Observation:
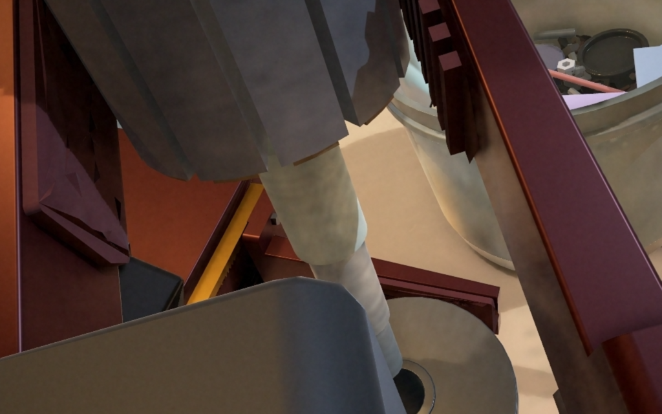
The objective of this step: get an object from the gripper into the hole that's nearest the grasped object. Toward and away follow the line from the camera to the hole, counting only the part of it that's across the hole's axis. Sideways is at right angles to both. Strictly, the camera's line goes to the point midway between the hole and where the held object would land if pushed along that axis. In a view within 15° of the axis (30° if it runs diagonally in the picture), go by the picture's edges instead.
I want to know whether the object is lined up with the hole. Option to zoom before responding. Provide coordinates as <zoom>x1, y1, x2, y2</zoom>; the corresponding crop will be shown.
<zoom>310, 284, 440, 414</zoom>
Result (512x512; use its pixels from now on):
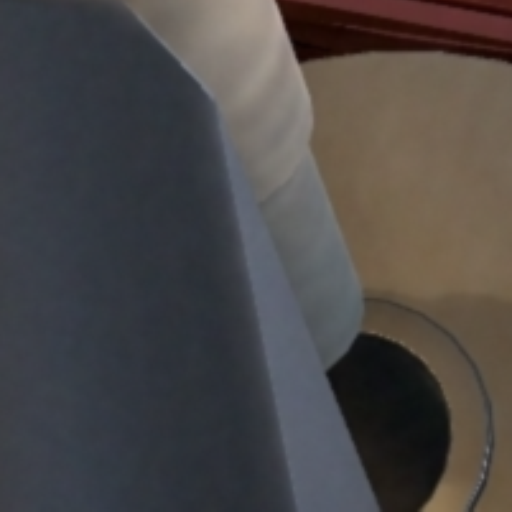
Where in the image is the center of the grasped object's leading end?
(286, 323)
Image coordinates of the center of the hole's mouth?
(334, 440)
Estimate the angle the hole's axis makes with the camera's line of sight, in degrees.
30
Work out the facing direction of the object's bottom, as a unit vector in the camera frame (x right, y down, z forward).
[0.28, 0.72, 0.64]
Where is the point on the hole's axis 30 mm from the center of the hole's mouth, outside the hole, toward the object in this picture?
(171, 180)
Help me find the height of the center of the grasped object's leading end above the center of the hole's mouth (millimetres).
2.5
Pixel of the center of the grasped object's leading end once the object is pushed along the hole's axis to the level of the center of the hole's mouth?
(298, 342)
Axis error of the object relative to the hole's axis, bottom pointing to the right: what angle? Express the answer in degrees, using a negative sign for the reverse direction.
-6
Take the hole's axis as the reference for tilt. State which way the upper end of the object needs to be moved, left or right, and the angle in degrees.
Left, 6 degrees
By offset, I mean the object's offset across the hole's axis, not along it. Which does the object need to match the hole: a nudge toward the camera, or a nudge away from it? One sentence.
It needs a nudge toward the camera.
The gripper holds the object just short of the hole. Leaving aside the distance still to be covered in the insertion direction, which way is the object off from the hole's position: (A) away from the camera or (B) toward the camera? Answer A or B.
A
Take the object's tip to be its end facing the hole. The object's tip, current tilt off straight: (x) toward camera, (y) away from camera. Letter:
x
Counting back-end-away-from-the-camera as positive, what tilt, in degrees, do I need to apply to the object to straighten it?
-3 degrees
